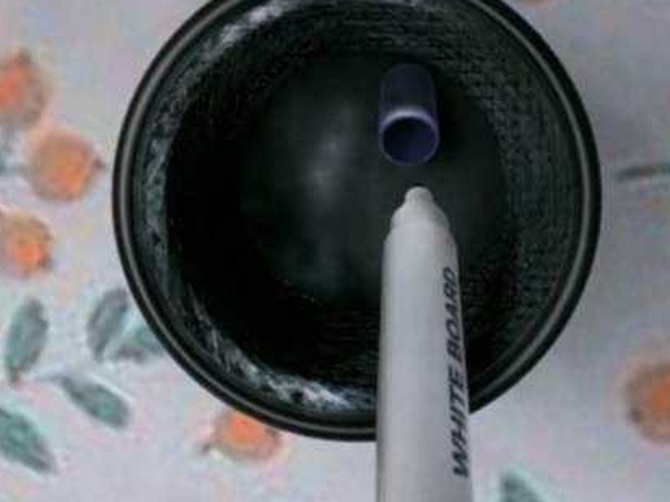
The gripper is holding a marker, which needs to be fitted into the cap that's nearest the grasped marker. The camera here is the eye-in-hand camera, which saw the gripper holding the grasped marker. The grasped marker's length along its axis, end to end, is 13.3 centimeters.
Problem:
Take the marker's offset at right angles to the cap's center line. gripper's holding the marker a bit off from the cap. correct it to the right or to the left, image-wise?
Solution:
to the left

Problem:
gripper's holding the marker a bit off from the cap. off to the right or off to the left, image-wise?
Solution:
to the right

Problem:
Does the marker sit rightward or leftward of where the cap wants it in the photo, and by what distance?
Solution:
Rightward, 2.0 mm

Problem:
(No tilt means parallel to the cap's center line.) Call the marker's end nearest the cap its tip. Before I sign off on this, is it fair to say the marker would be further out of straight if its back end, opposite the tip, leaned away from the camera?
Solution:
No

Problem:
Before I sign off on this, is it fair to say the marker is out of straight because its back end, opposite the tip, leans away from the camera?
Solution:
No

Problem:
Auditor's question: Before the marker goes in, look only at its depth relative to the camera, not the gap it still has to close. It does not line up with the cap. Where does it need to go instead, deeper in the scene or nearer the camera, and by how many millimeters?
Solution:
Deeper in the scene, 1.8 mm

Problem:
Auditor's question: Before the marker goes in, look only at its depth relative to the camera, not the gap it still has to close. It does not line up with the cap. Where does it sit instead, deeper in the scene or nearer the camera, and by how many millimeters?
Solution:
Nearer the camera, 1.8 mm
